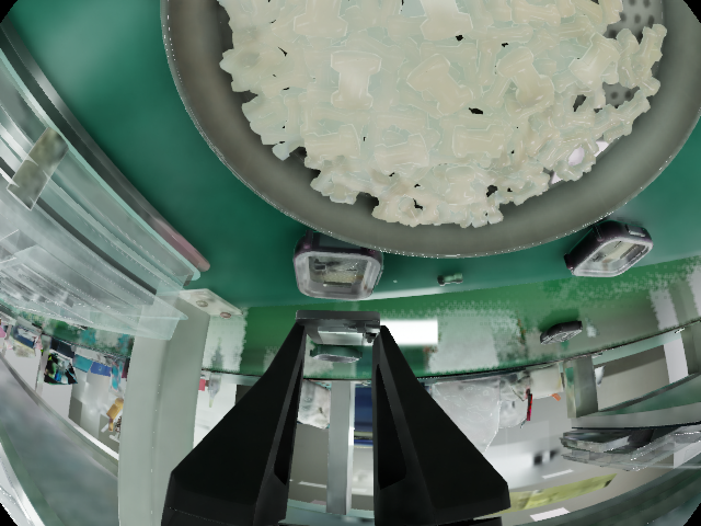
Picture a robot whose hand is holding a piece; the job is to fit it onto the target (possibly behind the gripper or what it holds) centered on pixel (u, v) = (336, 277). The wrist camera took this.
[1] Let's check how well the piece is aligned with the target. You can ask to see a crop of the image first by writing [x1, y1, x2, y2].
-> [280, 200, 440, 360]
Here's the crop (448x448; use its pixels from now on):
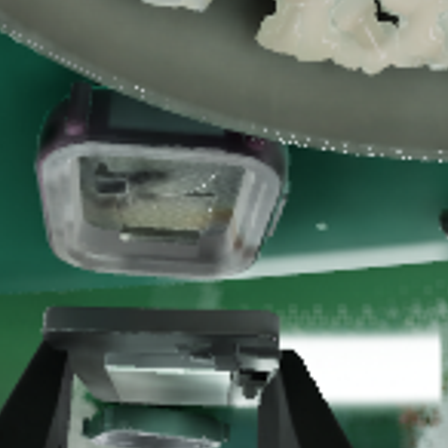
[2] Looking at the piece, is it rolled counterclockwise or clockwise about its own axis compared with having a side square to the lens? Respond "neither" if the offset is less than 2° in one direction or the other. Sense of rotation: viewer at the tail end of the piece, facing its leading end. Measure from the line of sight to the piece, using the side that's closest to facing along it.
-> Counterclockwise
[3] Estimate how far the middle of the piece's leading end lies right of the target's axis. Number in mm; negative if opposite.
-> 4
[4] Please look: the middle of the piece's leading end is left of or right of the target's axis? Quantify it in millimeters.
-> 4 mm right
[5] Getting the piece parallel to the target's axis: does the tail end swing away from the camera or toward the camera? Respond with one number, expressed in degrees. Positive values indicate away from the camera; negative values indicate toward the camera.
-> -1
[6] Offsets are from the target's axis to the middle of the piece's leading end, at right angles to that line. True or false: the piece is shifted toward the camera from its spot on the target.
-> True
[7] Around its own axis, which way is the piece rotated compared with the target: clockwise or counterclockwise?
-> Counterclockwise
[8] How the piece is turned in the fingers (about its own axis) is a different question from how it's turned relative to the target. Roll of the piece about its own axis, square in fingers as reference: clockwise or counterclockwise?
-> Counterclockwise
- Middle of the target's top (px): (157, 214)
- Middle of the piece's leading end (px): (174, 352)
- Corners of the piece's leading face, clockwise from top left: (39, 304), (280, 309), (277, 386), (98, 382)
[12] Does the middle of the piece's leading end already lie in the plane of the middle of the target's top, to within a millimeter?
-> No
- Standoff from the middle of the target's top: 22 mm
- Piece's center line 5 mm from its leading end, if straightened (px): (173, 387)
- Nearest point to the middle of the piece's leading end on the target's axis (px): (149, 355)
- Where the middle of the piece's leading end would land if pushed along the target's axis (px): (181, 209)
